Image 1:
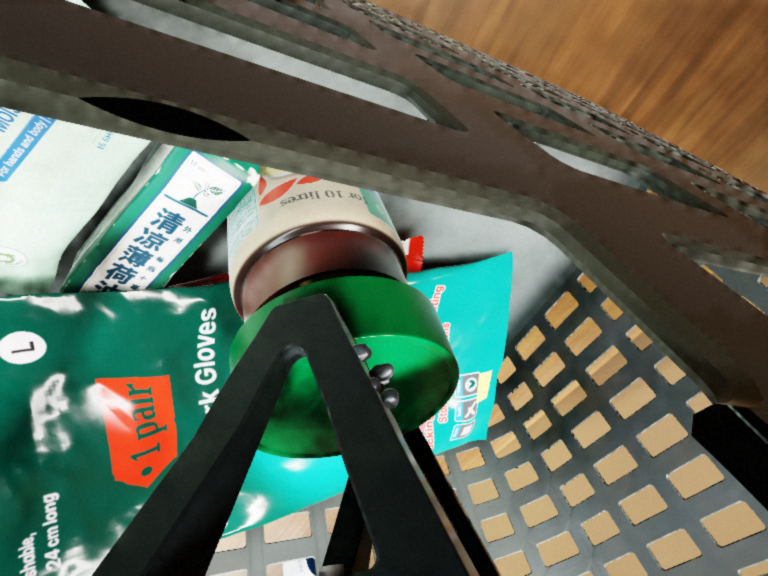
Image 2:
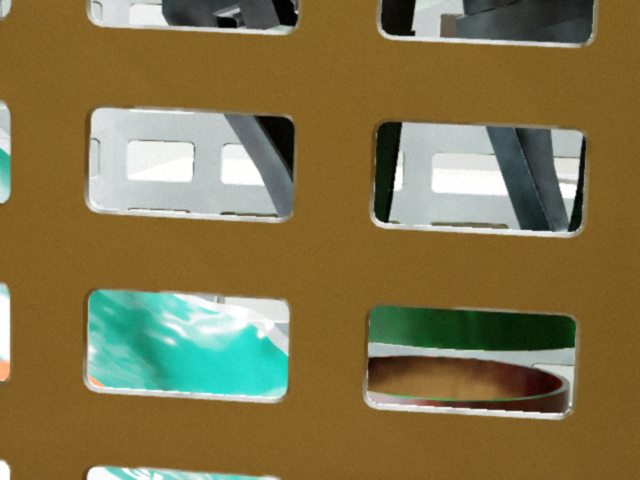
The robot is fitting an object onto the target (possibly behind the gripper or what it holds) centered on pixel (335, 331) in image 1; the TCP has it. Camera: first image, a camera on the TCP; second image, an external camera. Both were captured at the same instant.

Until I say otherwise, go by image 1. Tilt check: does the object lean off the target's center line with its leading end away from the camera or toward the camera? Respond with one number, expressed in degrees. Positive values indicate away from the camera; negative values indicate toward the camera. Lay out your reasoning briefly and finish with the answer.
Leading end at (339, 350)
10 mm back along its center line: (345, 376)
If it were straight, that would be at (346, 376)
The difference has a component of 0.1 px toward the camera
At about 1.71 px/mm, that's 0.1 / 1.71 = 0.1 mm
Its rear end leans asin(0.1 / 10) = 1° that way, so its leading end points away from the camera
Answer: 1
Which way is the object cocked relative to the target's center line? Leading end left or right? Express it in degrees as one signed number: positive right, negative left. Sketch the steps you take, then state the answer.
Leading end at (339, 350)
10 mm back along its center line: (345, 376)
If it were straight, that would be at (346, 376)
The difference has a component of 0.8 px left
At about 3.28 px/mm, that's 0.8 / 3.28 = 0.2 mm
Its rear end leans asin(0.2 / 10) = 1° that way, so its leading end points right
Answer: 1
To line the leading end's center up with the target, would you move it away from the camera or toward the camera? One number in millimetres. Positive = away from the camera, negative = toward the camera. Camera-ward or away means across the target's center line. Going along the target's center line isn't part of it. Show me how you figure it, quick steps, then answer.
Image 1: leading end at (339, 350), target at (335, 331)
Image 2: leading end at (456, 330), target at (441, 376)
Let g be the gap along the axis, d the offset away from image 1's camera, and s the offset to the right in image 1
s ≈ 0.0 mm
In image 1 it looks 6.3 mm out along the axis: 0.8 g + 0.6 d = 6.3
In image 2 it looks 3.1 mm across the axis (right is positive): -0.89 d + 0.46 s = 3.1
Solving: g = 10.5 mm, d = -3.5 mm
Answer: 3.5
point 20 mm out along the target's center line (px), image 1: (347, 380)
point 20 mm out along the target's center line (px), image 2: (445, 290)
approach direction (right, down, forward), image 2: [-0.04, 0.99, 0.10]
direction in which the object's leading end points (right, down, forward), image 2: [-0.03, 1.00, 0.08]
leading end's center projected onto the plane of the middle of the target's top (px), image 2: (454, 375)
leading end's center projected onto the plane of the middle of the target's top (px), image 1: (333, 325)
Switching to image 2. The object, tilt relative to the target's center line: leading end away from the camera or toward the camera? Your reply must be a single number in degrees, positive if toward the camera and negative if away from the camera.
1
